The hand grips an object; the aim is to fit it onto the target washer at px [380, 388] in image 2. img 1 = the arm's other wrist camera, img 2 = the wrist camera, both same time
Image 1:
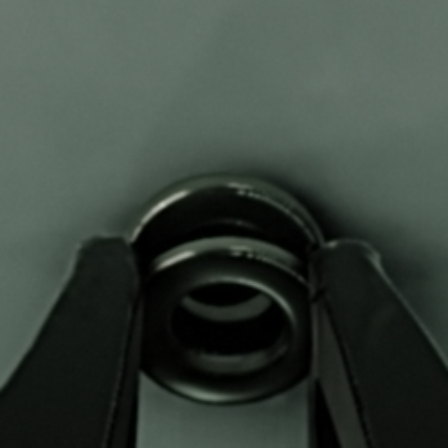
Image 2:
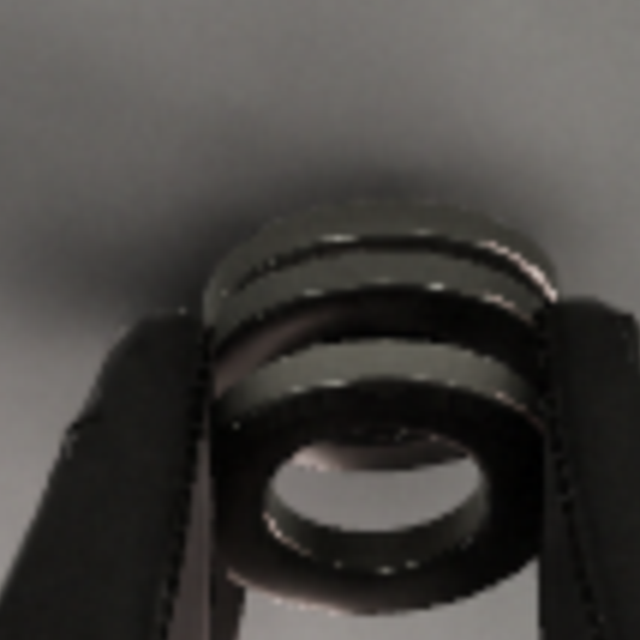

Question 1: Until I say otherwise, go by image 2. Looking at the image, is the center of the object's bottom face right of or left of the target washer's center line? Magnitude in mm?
0.3 mm left
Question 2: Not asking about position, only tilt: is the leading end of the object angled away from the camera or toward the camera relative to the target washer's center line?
away
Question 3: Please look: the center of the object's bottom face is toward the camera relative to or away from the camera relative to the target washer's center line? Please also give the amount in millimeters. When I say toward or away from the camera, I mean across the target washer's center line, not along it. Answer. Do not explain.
1.9 mm toward
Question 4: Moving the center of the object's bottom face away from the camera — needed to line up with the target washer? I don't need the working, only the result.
yes
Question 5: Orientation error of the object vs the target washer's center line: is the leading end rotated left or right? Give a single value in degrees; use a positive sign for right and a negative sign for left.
0
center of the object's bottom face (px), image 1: [227, 318]
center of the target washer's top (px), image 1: [225, 275]
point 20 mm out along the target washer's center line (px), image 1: [225, 402]
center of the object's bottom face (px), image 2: [376, 463]
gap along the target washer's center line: 4.4 mm
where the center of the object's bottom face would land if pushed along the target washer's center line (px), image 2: [374, 370]
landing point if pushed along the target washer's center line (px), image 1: [227, 292]
